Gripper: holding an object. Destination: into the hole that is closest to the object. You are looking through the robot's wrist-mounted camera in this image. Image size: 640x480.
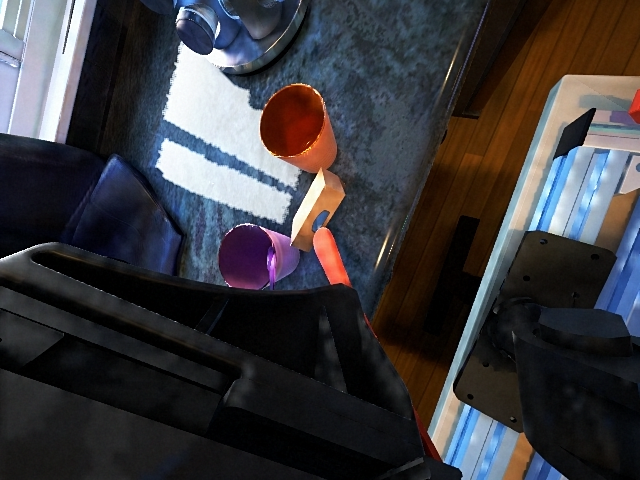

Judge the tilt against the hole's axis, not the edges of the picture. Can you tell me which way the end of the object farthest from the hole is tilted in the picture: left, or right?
Right
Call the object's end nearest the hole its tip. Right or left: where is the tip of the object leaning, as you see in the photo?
left
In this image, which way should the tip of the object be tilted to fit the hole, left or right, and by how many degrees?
Right, 10.9 degrees
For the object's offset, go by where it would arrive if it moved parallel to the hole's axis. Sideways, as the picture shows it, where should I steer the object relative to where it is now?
Further right
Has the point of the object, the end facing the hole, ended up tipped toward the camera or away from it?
Toward the camera
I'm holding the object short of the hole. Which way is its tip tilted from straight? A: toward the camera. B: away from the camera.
A
